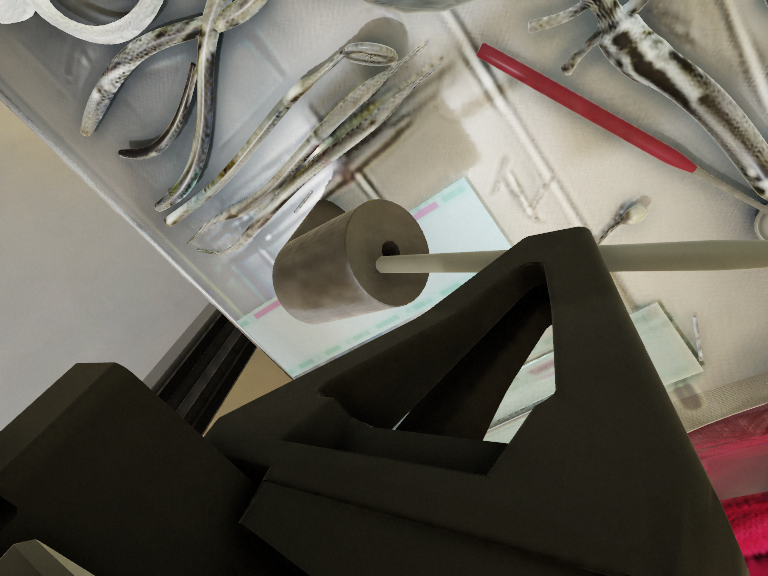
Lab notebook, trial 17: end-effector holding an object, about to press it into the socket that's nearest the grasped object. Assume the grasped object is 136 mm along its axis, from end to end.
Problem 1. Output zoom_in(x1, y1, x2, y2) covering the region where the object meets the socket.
zoom_in(330, 200, 450, 320)
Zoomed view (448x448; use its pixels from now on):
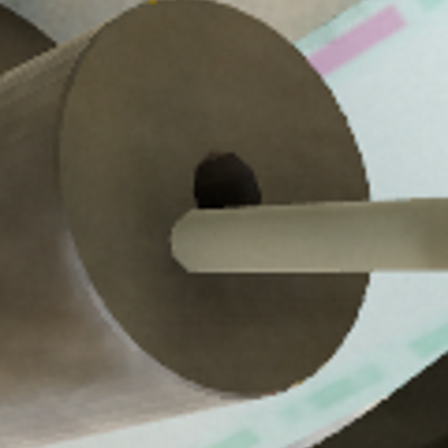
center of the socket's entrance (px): [227, 194]
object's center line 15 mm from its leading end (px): [313, 238]
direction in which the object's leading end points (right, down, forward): [-0.64, -0.02, 0.77]
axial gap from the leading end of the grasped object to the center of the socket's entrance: 2.1 mm
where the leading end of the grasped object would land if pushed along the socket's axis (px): [176, 246]
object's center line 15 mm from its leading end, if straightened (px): [310, 200]
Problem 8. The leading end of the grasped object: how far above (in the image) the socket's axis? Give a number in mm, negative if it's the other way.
-2.8
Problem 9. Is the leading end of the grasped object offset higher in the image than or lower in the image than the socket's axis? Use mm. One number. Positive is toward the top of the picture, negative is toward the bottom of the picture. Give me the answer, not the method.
-2.8
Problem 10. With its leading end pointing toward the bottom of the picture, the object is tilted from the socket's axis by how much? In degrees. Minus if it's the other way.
-11
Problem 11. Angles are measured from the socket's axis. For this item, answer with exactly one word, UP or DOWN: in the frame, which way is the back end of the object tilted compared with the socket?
DOWN
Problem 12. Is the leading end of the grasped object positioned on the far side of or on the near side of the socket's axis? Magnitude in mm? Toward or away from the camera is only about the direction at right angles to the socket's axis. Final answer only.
7.7 mm to the near side
